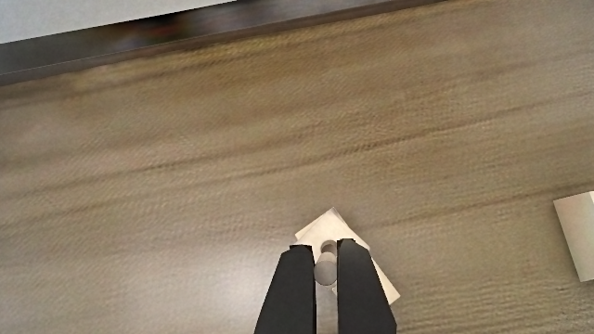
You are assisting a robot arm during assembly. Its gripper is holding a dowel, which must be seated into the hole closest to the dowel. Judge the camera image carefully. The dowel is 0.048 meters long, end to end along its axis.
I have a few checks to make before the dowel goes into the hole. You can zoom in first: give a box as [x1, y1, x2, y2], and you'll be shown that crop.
[280, 210, 380, 310]
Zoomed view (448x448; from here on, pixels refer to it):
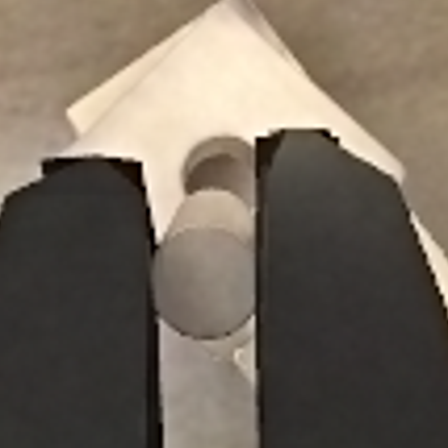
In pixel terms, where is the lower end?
x=213, y=231
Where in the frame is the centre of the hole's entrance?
x=224, y=177
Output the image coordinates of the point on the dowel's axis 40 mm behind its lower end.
x=206, y=271
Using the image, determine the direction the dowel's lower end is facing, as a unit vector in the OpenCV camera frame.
[0.10, 0.17, 0.98]
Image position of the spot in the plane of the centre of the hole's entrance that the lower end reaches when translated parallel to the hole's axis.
x=212, y=235
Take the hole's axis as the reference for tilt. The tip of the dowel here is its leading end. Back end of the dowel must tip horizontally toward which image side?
Right
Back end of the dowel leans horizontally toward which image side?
Left
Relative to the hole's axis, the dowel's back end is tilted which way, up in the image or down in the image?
Down
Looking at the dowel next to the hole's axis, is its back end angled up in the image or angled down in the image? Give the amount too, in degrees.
Down, 9°
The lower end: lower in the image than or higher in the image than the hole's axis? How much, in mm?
Lower, 6.4 mm
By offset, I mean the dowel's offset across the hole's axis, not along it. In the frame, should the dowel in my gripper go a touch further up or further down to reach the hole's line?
up
